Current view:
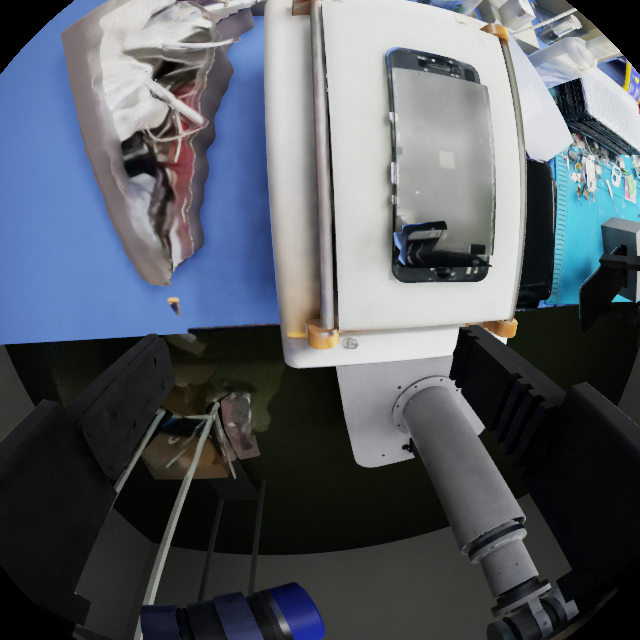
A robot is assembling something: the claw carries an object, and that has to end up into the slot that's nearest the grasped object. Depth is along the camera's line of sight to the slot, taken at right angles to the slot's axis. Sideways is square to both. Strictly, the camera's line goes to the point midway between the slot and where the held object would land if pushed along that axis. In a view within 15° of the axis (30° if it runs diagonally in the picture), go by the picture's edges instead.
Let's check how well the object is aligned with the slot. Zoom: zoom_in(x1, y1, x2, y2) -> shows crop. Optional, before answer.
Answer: zoom_in(510, 200, 640, 330)
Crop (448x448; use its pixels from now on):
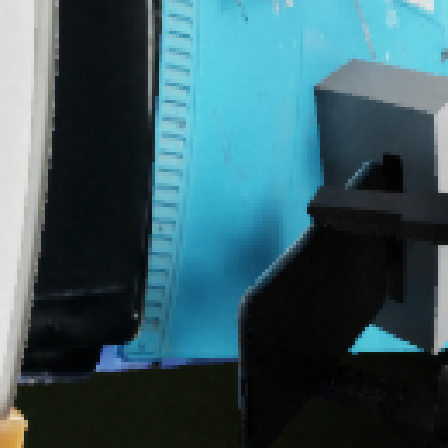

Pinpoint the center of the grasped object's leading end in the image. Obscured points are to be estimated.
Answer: (381, 229)

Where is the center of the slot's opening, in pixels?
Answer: (395, 229)

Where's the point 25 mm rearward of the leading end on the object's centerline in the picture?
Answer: (360, 256)

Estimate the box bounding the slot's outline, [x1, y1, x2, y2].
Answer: [382, 153, 405, 301]

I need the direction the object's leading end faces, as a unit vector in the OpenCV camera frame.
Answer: [0.87, -0.49, -0.02]

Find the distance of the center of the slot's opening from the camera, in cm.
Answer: 47.4 cm

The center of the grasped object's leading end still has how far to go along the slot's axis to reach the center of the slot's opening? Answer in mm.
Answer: Unclear at this size: roughly 3 to 51 mm. A closer look would help.

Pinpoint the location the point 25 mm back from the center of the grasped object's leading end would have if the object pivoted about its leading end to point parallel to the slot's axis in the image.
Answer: (353, 254)

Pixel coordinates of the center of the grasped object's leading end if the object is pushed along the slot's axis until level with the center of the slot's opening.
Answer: (407, 205)

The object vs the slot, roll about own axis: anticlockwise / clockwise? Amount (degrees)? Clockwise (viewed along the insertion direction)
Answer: 0°

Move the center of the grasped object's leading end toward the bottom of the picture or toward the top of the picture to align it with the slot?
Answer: Down

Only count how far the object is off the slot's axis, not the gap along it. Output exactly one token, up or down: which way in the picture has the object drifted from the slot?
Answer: up

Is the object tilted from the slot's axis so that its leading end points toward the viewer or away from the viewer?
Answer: Away

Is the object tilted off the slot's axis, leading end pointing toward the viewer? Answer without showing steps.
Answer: No

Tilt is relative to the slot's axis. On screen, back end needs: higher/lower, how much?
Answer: Higher, 5°

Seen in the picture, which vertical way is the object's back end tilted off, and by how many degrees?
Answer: Down, 5°

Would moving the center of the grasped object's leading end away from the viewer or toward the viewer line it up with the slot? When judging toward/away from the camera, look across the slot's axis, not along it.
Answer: Away
